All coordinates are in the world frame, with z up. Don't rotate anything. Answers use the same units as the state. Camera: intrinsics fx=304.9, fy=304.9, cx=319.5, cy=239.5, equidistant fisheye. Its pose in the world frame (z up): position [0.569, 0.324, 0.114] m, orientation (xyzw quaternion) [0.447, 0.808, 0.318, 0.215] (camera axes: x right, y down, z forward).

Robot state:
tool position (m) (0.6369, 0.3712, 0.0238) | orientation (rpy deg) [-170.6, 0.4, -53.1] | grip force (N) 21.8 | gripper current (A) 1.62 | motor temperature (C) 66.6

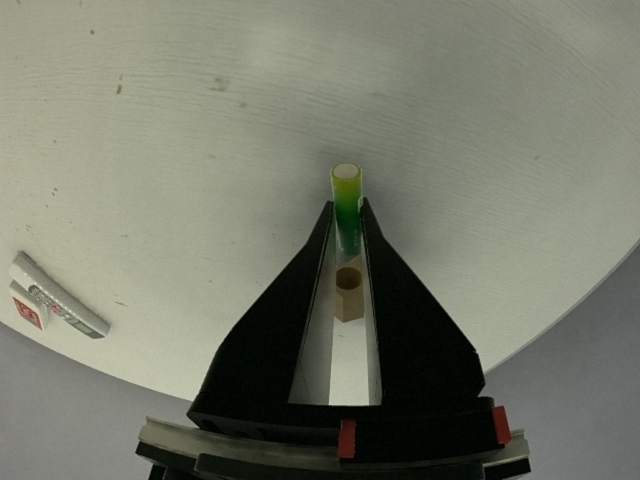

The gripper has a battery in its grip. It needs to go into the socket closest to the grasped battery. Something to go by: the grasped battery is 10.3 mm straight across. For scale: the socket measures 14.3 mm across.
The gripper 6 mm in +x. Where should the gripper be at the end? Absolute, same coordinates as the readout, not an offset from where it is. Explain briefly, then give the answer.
Now at (0.6369, 0.3712, 0.0238)
Move by (0.0060, 0.0000, 0.0000)
x: 0.6369 + 0.0060 = 0.6429
y: 0.3712 + 0.0000 = 0.3712
z: 0.0238 + 0.0000 = 0.0238
So: (0.6429, 0.3712, 0.0238)
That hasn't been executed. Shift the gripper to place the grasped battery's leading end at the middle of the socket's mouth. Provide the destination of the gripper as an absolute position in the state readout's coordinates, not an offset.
(0.6569, 0.3831, 0.0223)
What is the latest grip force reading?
21.8 N
